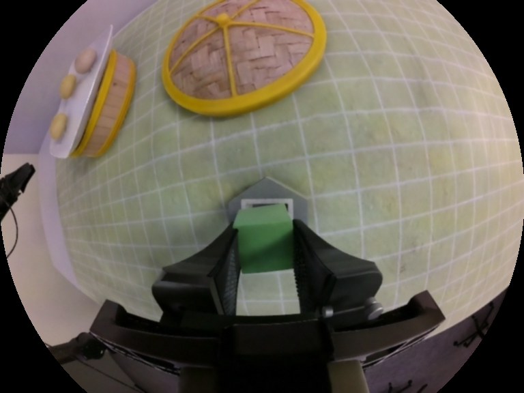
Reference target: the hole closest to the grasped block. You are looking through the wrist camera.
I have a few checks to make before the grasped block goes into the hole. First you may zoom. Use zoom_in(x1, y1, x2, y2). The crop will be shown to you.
zoom_in(210, 170, 310, 270)
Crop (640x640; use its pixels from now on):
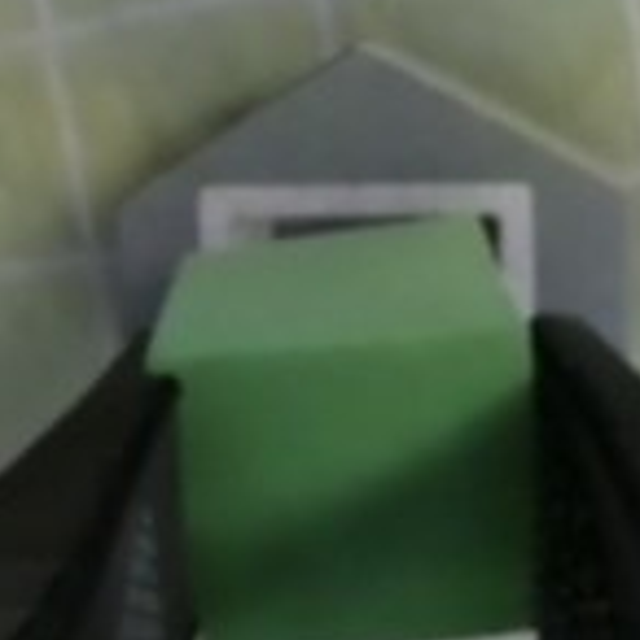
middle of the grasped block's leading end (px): [347, 365]
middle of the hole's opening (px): [364, 348]
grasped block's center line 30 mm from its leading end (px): [355, 483]
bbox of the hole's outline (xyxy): [223, 213, 505, 477]
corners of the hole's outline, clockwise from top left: [223, 216], [501, 213], [505, 477], [238, 468]
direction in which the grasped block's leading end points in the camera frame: [-0.02, -0.23, 0.97]
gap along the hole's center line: 16.3 mm
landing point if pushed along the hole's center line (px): [373, 333]
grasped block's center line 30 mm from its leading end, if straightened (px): [280, 444]

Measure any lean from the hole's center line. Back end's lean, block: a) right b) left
a

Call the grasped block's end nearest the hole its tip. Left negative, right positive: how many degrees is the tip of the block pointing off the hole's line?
-14°

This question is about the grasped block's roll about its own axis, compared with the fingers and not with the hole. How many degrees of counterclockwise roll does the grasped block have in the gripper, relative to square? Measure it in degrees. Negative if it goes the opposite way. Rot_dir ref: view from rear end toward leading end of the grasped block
7

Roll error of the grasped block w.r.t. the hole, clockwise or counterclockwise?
counterclockwise

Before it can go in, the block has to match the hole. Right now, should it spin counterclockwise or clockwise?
clockwise

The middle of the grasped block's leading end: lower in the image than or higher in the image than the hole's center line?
higher

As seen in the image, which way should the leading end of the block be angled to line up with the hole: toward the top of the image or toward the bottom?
bottom

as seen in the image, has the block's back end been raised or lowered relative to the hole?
it's been lowered.

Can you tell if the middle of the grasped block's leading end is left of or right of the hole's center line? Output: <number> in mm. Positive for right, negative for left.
1.1

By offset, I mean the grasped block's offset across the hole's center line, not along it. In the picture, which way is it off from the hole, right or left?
right
